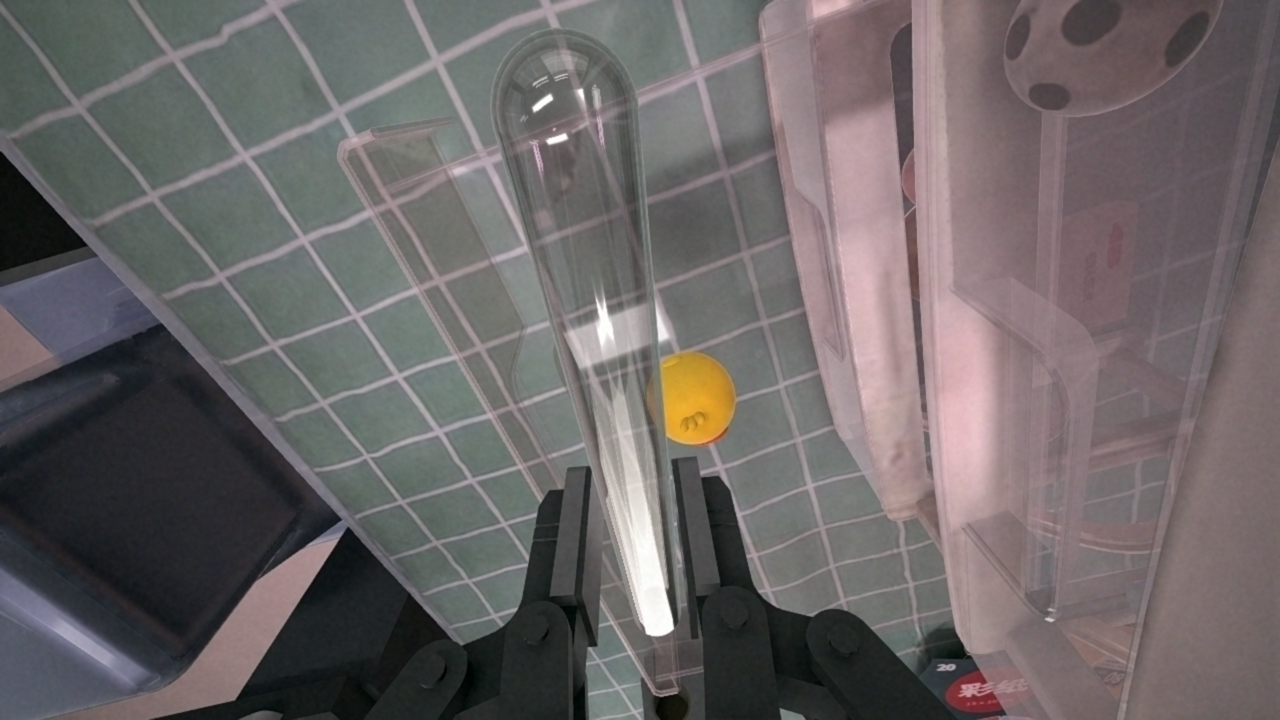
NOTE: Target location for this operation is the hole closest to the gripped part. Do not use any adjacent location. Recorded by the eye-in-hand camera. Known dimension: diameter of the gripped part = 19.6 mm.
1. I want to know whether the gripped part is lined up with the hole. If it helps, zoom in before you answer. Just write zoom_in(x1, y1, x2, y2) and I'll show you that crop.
zoom_in(530, 410, 840, 720)
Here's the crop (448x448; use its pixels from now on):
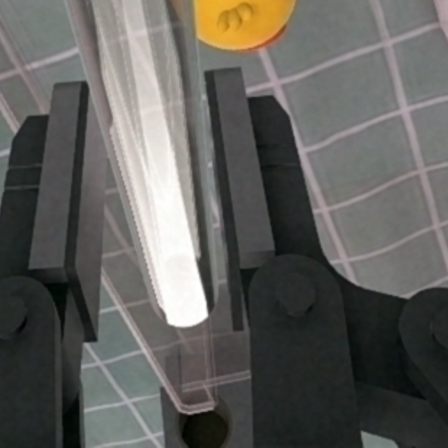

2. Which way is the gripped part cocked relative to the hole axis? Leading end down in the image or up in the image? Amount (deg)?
Up, 3°

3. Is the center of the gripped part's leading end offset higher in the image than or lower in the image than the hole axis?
Lower
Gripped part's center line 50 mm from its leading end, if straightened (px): (170, 201)

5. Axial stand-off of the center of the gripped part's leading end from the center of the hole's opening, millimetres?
Can't tell exactly when looking along the axis: about 163 to 204 mm. A look from the side would help.
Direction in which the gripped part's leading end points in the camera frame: [0.09, 0.70, 0.71]
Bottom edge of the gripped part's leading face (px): (184, 328)
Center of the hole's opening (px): (203, 423)
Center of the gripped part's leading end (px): (183, 289)
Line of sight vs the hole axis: 13°
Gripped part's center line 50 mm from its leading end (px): (169, 213)
